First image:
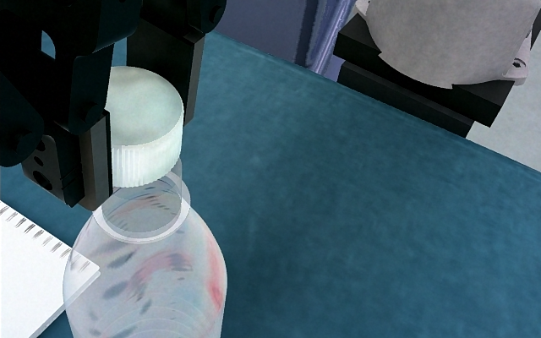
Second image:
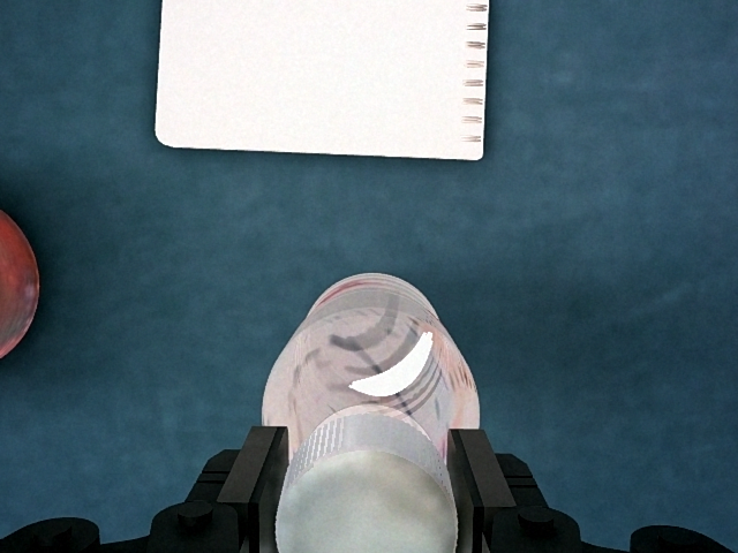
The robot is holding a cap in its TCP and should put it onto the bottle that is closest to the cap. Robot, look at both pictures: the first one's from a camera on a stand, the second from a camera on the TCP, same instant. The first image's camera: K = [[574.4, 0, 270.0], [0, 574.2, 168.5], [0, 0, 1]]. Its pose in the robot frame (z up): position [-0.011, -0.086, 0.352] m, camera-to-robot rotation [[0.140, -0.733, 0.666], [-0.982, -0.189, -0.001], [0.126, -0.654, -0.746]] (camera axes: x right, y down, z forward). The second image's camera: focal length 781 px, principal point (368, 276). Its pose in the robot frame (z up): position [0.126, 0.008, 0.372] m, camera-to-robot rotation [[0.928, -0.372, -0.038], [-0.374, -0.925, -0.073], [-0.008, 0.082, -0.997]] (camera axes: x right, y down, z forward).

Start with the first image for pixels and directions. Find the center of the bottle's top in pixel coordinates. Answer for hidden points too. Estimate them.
(141, 200)
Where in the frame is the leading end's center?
(126, 144)
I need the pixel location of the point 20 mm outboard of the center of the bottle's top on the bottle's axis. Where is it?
(138, 159)
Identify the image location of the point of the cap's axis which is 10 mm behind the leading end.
(125, 121)
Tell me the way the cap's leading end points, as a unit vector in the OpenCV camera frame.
[-0.19, 0.62, 0.76]
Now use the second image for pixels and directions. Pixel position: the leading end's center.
(367, 492)
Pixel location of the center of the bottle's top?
(369, 473)
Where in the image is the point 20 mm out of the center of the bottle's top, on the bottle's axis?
(368, 506)
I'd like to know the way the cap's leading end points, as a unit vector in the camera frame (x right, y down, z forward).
[0.01, -0.15, 0.99]
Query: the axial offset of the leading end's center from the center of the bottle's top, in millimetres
24
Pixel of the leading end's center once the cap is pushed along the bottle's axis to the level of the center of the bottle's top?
(368, 454)
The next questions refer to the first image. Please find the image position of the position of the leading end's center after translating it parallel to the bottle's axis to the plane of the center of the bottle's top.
(130, 194)
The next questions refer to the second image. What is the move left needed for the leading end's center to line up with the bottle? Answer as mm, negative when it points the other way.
0
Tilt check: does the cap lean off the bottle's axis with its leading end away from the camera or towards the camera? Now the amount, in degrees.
4 degrees towards
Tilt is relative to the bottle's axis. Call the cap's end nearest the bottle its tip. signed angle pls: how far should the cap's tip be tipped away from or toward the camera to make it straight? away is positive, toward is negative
+4°
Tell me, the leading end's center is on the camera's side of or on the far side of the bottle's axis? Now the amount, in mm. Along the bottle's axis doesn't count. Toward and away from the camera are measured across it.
5 mm to the camera's side
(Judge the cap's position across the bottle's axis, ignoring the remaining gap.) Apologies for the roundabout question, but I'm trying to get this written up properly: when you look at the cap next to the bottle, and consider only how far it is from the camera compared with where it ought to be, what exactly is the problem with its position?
It's too close to the camera
